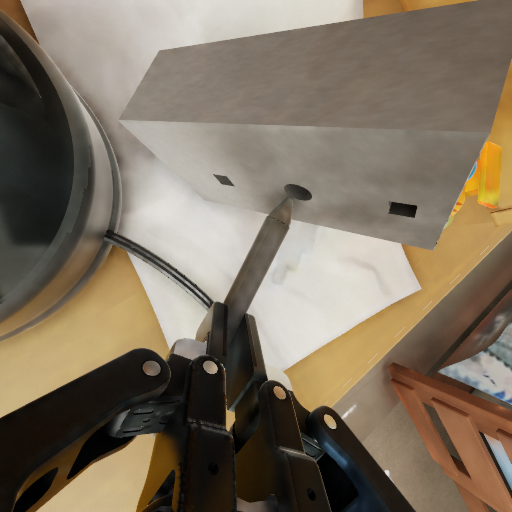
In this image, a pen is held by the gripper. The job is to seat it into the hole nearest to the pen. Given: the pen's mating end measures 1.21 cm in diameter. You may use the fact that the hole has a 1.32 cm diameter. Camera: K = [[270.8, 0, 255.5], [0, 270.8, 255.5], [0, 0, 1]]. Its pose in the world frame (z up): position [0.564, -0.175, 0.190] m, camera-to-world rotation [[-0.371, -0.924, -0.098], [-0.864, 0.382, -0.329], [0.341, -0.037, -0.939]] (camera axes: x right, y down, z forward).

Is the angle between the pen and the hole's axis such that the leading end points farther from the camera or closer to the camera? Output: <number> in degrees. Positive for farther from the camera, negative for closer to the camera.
-14
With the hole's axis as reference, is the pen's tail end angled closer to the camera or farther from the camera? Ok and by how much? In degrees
14° farther
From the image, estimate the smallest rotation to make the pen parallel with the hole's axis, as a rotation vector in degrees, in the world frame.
[11, 10, -1]
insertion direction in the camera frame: [0.39, -0.90, 0.18]
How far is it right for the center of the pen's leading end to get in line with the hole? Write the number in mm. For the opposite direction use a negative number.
+2.2
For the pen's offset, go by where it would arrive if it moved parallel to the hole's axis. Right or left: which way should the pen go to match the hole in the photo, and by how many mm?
Right, 2.2 mm
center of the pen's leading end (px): [290, 197]
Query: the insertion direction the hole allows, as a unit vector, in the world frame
[0.67, -0.74, 0.00]
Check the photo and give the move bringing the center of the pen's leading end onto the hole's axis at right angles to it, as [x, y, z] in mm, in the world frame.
[-0.3, -0.3, 5.3]
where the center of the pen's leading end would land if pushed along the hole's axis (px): [291, 195]
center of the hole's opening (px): [297, 192]
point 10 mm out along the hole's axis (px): [289, 212]
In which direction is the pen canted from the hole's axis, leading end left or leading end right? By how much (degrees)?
4° right
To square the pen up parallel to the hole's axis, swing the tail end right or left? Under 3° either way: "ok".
right
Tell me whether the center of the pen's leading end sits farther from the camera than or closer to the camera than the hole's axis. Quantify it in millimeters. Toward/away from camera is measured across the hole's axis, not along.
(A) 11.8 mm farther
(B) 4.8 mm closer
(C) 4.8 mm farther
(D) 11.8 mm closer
C
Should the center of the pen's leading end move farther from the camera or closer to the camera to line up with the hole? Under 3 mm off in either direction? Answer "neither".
closer
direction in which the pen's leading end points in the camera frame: [0.45, -0.89, -0.07]
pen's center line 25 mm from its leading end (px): [265, 246]
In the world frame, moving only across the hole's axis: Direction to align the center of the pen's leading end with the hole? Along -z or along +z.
+z
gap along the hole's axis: 1.5 mm
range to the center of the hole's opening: 12.5 cm
